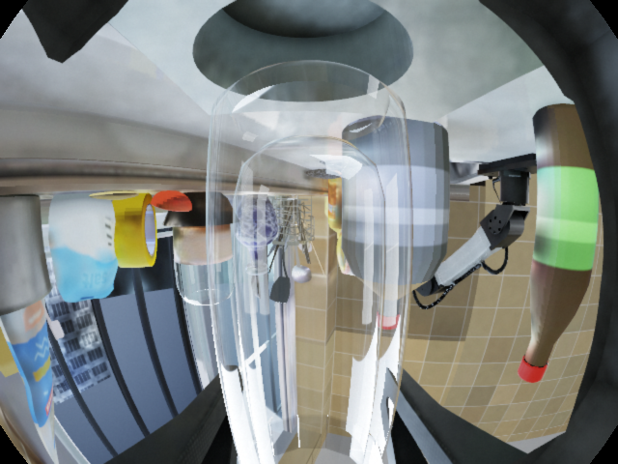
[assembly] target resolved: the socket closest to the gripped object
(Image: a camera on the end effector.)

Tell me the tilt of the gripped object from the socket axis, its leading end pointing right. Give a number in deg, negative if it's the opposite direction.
-1
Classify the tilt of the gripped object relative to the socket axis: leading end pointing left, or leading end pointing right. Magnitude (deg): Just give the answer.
Left, 1 degree
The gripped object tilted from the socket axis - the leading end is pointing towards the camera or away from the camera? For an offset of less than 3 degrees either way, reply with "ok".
Away
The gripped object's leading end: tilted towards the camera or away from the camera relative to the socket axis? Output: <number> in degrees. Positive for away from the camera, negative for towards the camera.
6
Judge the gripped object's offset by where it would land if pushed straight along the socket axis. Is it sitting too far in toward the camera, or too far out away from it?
Too far out away from it
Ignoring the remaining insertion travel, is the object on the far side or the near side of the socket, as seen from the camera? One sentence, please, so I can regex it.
It is on the far side.
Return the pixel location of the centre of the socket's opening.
[302, 63]
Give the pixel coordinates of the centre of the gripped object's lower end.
[308, 108]
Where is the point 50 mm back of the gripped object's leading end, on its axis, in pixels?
[309, 268]
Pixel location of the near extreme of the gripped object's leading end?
[309, 56]
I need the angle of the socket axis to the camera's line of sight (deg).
59 degrees
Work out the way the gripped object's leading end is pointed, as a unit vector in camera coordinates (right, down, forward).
[-0.01, -1.00, -0.02]
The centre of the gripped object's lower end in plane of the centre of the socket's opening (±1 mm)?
No
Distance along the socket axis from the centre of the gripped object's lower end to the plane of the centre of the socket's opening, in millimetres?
10.5 mm
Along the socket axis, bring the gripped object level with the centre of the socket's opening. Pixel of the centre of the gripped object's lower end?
[308, 79]
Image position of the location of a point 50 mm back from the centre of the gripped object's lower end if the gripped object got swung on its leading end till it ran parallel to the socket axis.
[307, 265]
